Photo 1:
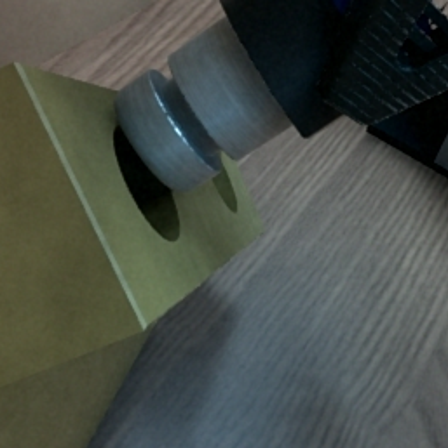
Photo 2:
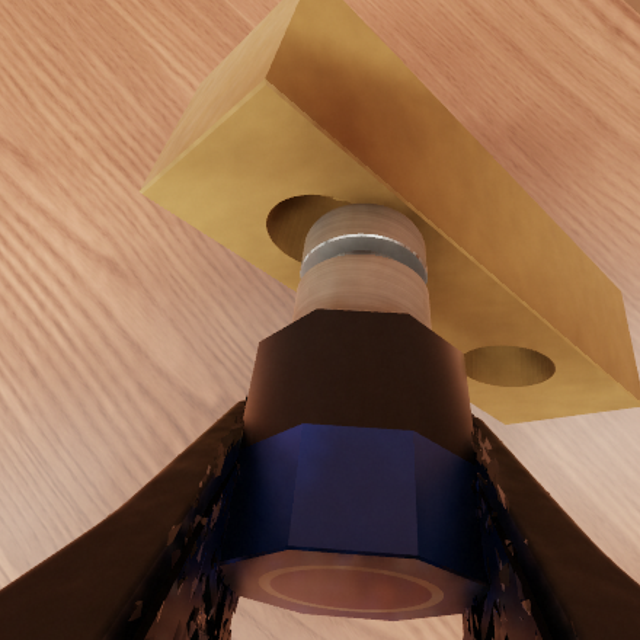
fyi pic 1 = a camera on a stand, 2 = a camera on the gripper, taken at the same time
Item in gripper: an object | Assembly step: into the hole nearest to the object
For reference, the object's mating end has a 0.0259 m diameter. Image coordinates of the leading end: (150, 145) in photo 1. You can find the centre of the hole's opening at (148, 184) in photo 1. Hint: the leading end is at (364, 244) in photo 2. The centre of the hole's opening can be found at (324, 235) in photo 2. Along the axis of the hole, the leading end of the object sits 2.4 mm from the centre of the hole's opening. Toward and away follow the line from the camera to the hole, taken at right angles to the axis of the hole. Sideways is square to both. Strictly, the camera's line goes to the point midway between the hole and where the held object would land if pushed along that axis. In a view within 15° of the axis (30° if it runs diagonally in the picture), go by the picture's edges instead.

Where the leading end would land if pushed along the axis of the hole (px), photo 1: (141, 150)
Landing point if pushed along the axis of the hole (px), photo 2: (366, 236)
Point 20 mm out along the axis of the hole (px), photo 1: (231, 148)
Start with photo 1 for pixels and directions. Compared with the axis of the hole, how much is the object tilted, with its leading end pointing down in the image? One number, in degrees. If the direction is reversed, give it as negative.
9
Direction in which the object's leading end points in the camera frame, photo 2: [0.06, -0.68, 0.73]
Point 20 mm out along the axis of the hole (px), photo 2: (306, 312)
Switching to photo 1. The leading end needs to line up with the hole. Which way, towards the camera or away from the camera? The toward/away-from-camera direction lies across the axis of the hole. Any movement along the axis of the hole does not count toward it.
Towards
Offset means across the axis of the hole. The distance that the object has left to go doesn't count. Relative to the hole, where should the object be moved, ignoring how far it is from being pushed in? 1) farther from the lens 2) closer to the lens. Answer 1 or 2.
2
